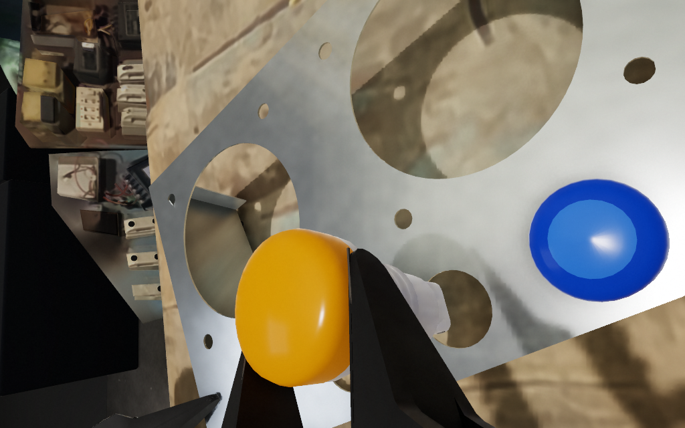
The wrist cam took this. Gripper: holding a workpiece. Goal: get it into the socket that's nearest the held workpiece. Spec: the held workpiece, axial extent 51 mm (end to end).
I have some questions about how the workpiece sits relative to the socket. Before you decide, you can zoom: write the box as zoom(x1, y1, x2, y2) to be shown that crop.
zoom(240, 128, 540, 428)
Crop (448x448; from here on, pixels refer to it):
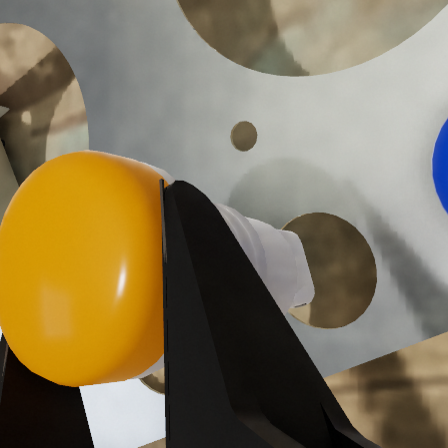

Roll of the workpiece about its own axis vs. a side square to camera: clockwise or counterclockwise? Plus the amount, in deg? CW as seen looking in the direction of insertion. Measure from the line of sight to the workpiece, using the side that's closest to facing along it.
counterclockwise, 19°

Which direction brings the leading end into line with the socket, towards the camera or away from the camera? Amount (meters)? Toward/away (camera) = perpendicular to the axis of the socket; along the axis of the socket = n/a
towards, 0.0002 m

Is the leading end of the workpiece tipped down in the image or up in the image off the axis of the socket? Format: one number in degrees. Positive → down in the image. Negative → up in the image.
8
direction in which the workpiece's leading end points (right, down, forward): [0.65, 0.19, 0.74]
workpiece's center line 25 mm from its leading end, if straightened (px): (193, 294)
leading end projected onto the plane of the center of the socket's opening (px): (318, 268)

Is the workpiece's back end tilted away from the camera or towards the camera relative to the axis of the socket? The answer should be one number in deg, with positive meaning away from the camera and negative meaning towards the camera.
2
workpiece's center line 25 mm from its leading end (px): (184, 270)
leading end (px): (276, 276)

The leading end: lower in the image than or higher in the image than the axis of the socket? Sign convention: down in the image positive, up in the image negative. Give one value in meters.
-0.0004
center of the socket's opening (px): (319, 270)

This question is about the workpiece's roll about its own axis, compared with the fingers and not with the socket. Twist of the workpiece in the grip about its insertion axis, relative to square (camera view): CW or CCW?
CW

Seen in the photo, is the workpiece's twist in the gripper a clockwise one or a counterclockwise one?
It's a clockwise twist.
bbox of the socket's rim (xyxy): [268, 212, 377, 329]
